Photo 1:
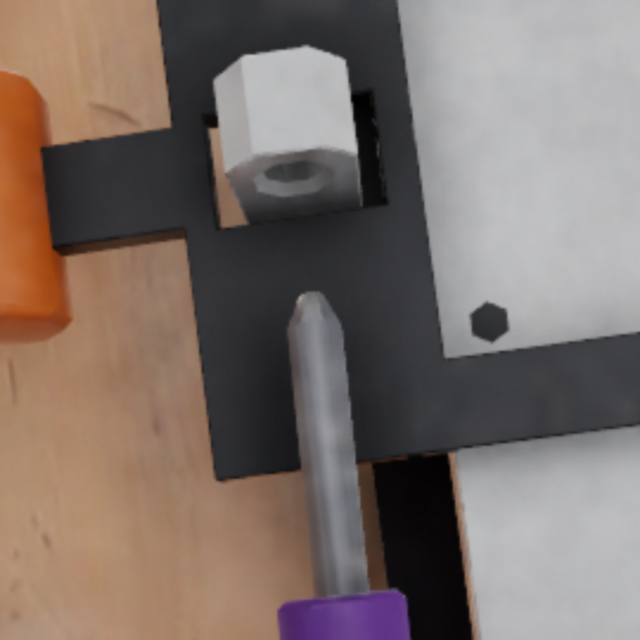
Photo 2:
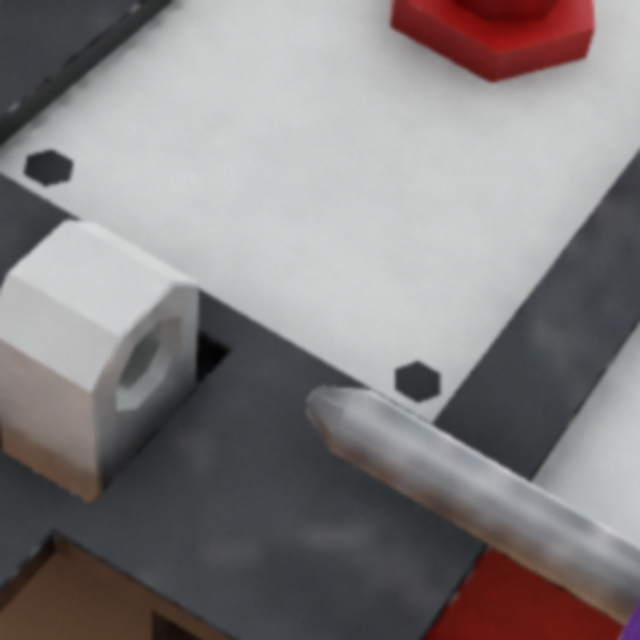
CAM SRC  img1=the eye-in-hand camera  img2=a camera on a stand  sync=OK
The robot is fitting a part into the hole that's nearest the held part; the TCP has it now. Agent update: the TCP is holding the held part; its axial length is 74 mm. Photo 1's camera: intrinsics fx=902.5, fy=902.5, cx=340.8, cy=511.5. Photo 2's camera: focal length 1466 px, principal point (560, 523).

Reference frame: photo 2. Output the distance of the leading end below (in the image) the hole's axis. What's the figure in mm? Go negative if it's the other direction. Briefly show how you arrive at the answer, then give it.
Leading end at (312, 398), hole at (149, 363)
Gap along the axis ≈ 16.7 mm
Pushed straight in, it lands at (153, 304)
Its miss has a component of 52.7 px toward the top of the picture
Scale that way ≈ 10.94 px/mm
Offset = 52.7 / 10.94 = 4.8 mm
Final answer: -4.8
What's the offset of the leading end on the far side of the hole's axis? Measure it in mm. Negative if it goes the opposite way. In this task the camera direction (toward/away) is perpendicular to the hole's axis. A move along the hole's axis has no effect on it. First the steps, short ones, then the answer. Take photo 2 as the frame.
Photo 2: leading end at (312, 398), hole at (149, 363)
Photo 1: leading end at (311, 294), hole at (295, 178)
Let g be the gap along the axis, d the offset away from photo 2's camera, and s the offset downward in photo 2
s ≈ -4.8 mm
In photo 2 it looks 13.4 mm out along the axis: 0.94 g + 0.35 d + 0.01 s = 13.4
In photo 1 it looks 0.2 mm across the axis (right is positive): 0.57 d - 0.82 s = 0.2
Solving: g = 16.7 mm, d = -6.6 mm
Final answer: -6.6
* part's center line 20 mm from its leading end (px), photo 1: (329, 468)
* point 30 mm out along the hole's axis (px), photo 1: (325, 419)
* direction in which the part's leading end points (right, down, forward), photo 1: [-0.10, -0.99, 0.07]
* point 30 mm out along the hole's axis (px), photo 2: (422, 525)
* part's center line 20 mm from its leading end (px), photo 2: (505, 510)
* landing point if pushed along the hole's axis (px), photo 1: (292, 150)
